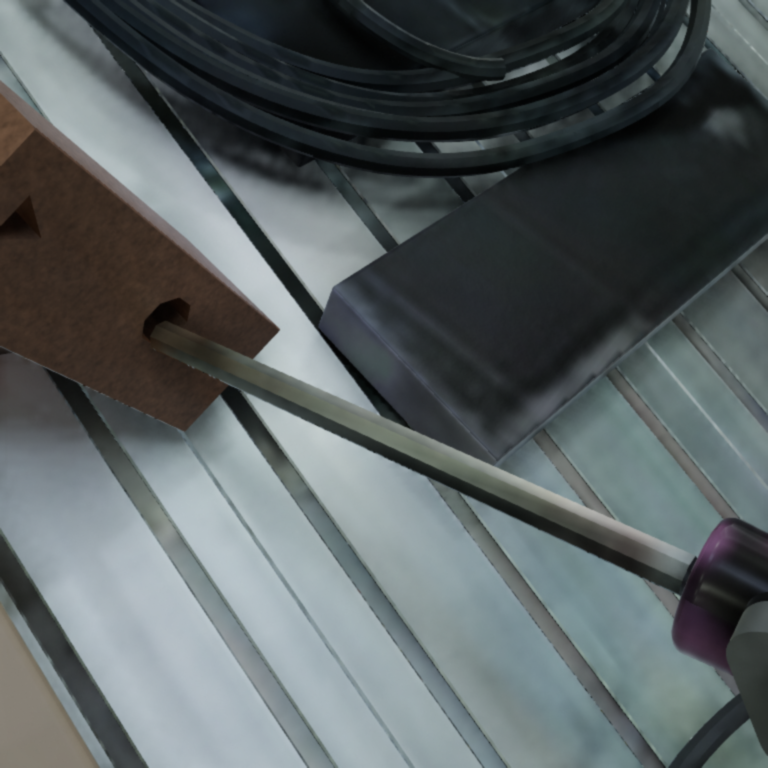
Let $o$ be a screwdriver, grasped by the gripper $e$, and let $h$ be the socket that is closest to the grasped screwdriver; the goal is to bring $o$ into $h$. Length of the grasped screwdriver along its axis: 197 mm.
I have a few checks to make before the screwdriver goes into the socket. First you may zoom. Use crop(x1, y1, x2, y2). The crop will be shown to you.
crop(70, 260, 310, 500)
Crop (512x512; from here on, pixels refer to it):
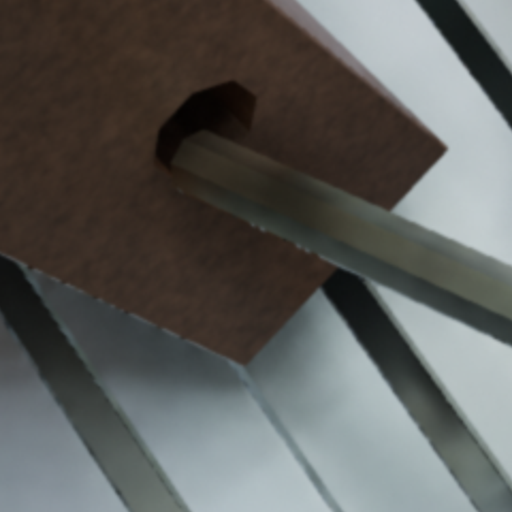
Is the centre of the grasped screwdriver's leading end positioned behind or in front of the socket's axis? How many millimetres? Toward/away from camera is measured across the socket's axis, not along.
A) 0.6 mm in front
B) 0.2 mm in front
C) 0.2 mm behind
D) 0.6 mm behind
D
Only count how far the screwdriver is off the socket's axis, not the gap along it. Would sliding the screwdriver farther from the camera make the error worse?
Yes
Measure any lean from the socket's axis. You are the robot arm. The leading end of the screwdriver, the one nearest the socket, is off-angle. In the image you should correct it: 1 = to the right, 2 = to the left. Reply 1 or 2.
1
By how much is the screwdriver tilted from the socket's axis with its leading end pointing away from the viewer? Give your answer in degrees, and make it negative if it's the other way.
9
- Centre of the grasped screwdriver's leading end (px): x=196, y=162
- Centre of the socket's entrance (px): x=205, y=130
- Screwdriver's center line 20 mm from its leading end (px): x=369, y=241
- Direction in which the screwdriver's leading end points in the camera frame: [-0.81, -0.34, 0.48]
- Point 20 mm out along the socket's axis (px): x=348, y=279
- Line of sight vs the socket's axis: 55 degrees
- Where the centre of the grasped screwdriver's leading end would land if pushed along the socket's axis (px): x=187, y=153
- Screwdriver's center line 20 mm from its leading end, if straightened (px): x=338, y=312
